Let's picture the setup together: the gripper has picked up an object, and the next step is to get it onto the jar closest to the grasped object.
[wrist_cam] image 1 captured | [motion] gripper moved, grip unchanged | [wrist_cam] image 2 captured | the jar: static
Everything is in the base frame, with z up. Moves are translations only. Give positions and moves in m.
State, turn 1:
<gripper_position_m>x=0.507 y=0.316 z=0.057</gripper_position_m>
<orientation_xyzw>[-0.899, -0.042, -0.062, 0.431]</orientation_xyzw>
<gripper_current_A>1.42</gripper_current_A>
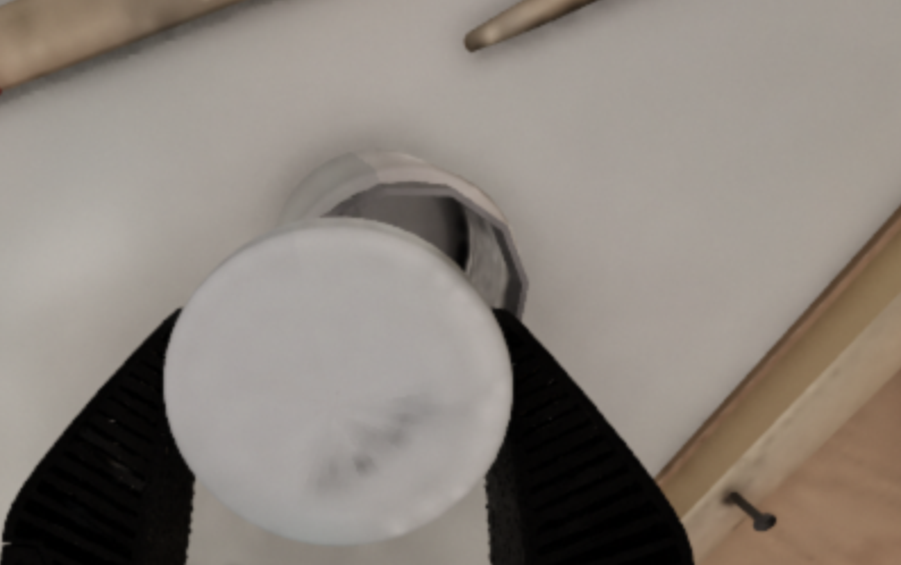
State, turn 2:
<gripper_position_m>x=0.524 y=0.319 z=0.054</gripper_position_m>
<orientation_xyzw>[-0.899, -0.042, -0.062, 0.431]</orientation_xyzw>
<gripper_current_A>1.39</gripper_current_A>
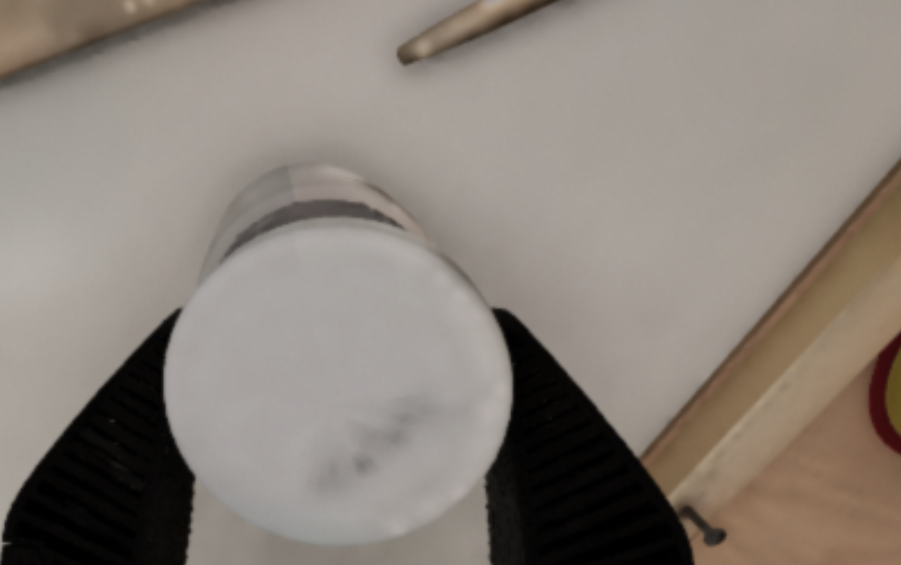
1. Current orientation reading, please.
[-0.899, -0.042, -0.062, 0.431]
